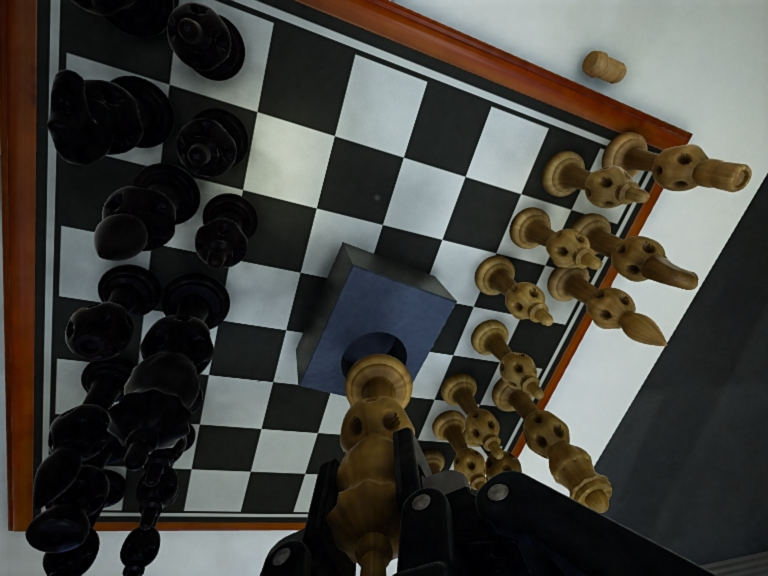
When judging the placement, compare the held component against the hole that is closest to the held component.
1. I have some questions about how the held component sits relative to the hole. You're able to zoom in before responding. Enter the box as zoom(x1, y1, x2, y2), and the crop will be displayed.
zoom(210, 166, 620, 576)
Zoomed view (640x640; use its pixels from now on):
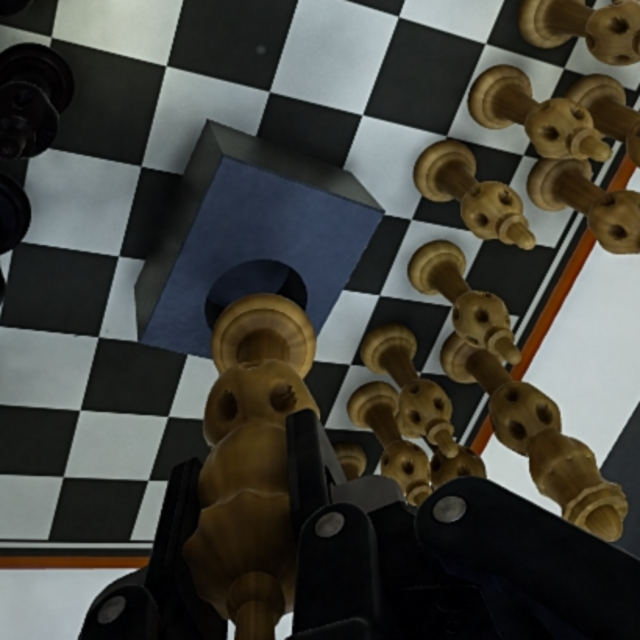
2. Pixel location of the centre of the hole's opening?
(256,305)
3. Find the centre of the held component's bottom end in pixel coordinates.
(263,341)
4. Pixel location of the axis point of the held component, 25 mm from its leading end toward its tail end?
(262,375)
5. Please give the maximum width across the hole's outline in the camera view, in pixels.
105
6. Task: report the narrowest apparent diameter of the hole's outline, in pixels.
86
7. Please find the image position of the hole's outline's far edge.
(270,344)
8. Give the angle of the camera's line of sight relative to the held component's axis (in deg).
24
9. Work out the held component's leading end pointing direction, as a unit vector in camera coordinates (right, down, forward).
[0.00, -0.19, 0.98]
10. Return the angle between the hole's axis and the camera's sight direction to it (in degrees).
36
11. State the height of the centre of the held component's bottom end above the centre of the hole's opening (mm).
20.0
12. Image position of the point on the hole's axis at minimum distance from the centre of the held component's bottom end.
(268,338)
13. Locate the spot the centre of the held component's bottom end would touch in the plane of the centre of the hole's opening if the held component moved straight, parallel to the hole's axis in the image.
(251,307)
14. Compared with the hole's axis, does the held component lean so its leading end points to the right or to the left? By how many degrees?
8° right
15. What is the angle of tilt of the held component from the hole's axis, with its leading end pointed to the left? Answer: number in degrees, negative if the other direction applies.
-8
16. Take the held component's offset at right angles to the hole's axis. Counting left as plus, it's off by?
2.0 mm
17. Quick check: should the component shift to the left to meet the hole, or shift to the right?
It should shift to the right.
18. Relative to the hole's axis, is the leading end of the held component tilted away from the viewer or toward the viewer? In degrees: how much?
17° away
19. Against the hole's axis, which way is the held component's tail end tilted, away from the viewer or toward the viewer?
Toward
